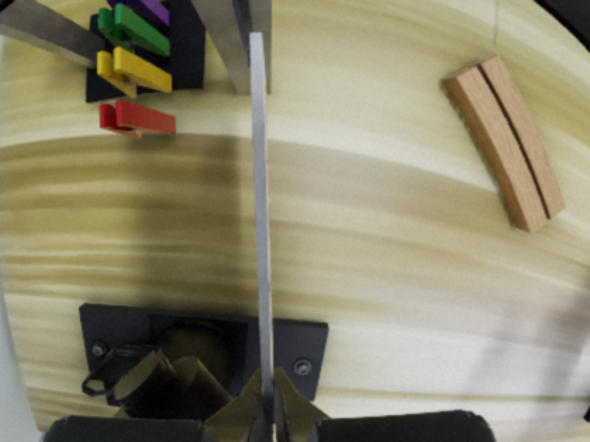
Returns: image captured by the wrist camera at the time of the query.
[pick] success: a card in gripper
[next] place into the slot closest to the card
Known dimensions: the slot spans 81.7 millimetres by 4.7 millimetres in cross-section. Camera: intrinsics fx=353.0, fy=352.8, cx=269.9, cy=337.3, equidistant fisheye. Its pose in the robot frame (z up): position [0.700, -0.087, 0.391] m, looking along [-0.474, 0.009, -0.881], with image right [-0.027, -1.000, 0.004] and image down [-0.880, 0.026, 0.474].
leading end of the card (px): [260, 69]
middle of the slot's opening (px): [248, 42]
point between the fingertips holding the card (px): [268, 364]
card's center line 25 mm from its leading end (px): [262, 135]
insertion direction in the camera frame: [-0.03, -0.88, -0.47]
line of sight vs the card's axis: 75.4°
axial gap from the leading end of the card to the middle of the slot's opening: 16 mm
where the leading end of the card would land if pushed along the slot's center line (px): [259, 30]

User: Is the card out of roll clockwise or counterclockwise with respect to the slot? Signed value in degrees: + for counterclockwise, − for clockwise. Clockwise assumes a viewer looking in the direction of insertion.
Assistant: 0.1

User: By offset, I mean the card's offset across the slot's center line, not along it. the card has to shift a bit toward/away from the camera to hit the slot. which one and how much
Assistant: away, 14 mm

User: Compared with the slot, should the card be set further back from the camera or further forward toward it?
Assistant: Further back

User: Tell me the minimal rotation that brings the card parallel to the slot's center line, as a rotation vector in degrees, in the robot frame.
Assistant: [0, 1, 0]

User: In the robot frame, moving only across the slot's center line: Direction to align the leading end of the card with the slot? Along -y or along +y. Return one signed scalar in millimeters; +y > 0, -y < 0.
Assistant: 4

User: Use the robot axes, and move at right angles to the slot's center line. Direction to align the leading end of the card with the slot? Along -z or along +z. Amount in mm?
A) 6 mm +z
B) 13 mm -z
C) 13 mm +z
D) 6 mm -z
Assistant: B
